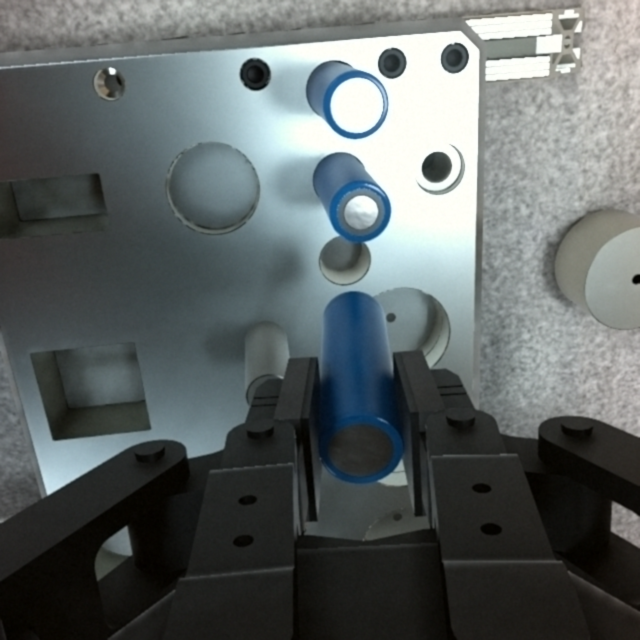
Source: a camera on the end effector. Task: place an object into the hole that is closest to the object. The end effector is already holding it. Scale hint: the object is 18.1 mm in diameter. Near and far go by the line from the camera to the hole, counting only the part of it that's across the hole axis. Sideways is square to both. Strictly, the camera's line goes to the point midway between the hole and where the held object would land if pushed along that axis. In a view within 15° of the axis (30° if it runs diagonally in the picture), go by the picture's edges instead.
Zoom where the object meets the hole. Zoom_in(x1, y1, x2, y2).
zoom_in(190, 180, 490, 480)
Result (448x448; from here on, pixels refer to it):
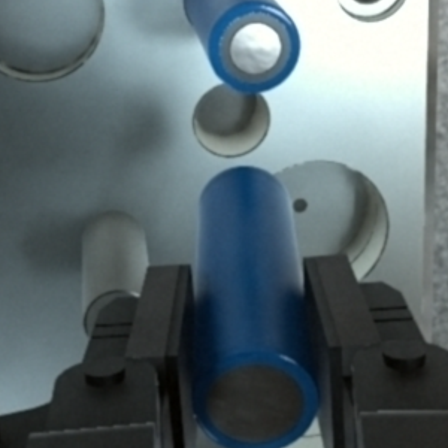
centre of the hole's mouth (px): x=231, y=120
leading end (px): x=244, y=206
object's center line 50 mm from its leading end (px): x=252, y=350
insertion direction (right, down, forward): [-0.11, -0.38, 0.92]
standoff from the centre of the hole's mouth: 54.7 mm
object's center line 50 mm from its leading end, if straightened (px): x=293, y=331
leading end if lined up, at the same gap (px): x=270, y=204
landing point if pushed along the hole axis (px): x=210, y=121
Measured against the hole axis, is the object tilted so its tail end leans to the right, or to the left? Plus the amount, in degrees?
left, 8°
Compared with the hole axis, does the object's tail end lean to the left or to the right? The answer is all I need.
left
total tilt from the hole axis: 8°
